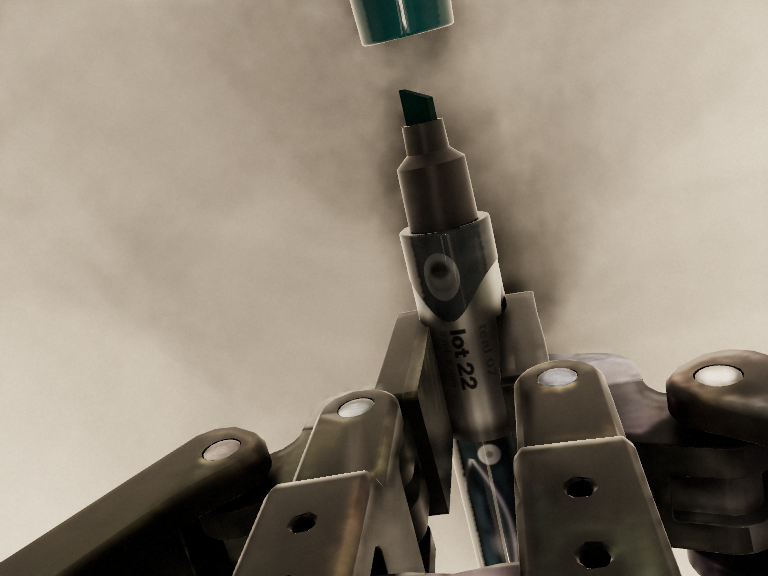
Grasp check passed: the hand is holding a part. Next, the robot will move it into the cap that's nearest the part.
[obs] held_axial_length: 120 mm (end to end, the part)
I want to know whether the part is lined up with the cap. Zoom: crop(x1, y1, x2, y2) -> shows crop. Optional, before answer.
crop(260, 0, 540, 280)
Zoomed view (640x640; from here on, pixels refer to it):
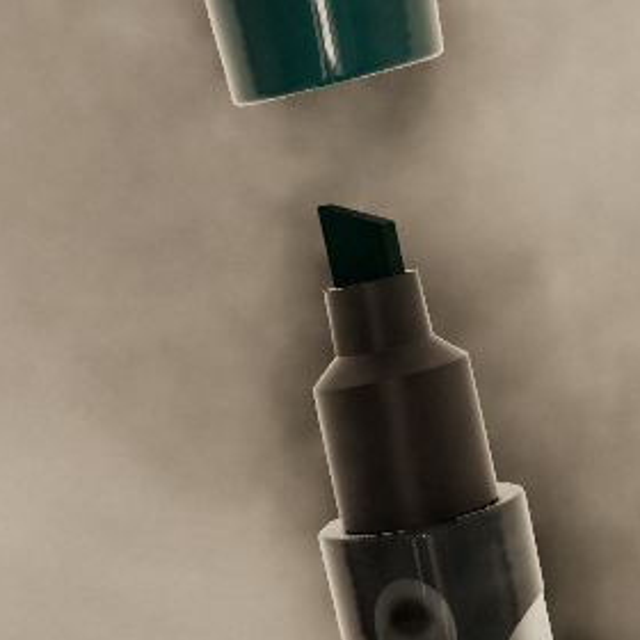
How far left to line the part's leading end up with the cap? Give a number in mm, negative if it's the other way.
-1.6
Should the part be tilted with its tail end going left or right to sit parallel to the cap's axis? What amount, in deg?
0°
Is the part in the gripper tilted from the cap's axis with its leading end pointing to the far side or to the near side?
far side
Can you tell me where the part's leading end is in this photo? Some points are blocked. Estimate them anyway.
[342, 200]
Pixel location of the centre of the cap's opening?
[338, 80]
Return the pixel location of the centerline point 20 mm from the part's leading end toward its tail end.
[399, 459]
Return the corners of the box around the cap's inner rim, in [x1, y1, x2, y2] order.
[252, 58, 426, 102]
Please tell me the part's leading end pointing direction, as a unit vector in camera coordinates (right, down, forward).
[-0.23, -0.94, -0.24]
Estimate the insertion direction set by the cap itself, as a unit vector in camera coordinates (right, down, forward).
[-0.23, -0.91, -0.34]
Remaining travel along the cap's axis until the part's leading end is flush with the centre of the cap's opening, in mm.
8.2 mm
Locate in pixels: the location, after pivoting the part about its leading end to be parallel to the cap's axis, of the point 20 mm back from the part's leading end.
[398, 454]
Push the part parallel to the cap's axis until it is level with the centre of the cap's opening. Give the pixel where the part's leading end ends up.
[317, 87]
